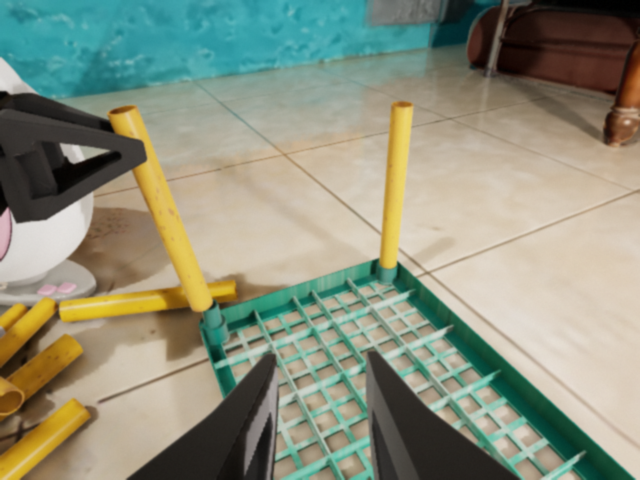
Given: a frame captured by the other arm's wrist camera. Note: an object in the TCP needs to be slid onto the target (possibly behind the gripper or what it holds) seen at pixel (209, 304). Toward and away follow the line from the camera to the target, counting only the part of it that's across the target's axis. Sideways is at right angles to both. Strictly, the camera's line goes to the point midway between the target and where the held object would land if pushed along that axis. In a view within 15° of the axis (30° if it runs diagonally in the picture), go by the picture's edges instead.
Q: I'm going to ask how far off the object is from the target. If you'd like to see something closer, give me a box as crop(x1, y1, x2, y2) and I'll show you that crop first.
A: crop(150, 250, 250, 350)
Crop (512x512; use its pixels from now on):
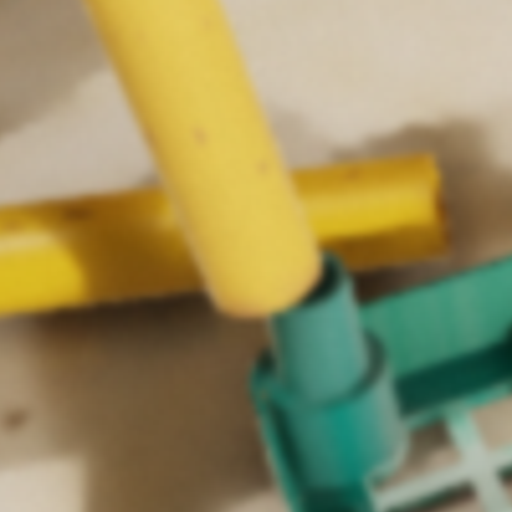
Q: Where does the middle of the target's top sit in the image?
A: (304,279)
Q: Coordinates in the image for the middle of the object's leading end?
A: (267,277)
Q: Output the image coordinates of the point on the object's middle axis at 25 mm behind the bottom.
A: (223,171)
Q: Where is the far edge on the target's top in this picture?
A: (297,252)
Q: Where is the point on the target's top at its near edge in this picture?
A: (310,307)
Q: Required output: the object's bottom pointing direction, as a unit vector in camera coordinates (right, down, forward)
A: [0.14, 0.81, 0.57]
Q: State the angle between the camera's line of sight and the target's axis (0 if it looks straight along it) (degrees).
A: 49
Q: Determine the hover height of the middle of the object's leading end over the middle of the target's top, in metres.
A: 0.0059
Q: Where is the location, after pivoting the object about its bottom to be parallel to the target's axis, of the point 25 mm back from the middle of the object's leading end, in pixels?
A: (241,168)
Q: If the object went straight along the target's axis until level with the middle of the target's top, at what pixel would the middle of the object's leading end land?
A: (273,302)
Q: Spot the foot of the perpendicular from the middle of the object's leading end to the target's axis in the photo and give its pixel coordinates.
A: (298,255)
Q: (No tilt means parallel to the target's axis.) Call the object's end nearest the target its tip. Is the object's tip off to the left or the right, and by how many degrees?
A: The right, 7°
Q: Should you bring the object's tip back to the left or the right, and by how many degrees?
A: The left, 7°
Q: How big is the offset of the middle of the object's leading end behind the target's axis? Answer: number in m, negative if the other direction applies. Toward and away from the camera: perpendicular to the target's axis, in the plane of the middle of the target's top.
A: -0.0039
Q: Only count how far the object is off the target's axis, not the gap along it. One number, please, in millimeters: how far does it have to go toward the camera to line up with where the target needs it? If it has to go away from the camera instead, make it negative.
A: -3.9 mm
